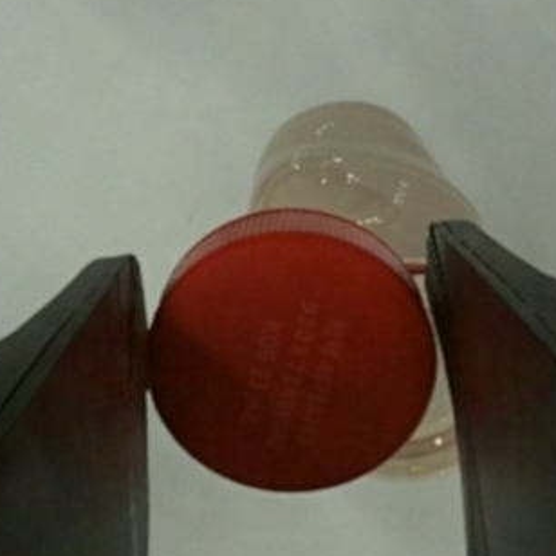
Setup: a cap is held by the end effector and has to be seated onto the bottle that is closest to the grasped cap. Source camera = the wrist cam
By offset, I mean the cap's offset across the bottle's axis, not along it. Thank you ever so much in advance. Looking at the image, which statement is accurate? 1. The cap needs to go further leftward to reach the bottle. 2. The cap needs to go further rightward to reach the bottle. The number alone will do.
2
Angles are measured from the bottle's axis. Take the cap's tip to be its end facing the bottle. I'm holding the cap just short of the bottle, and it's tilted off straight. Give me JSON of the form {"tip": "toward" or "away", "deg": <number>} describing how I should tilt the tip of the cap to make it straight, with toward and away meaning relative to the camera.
{"tip": "toward", "deg": 4}
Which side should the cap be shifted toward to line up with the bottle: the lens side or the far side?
the far side
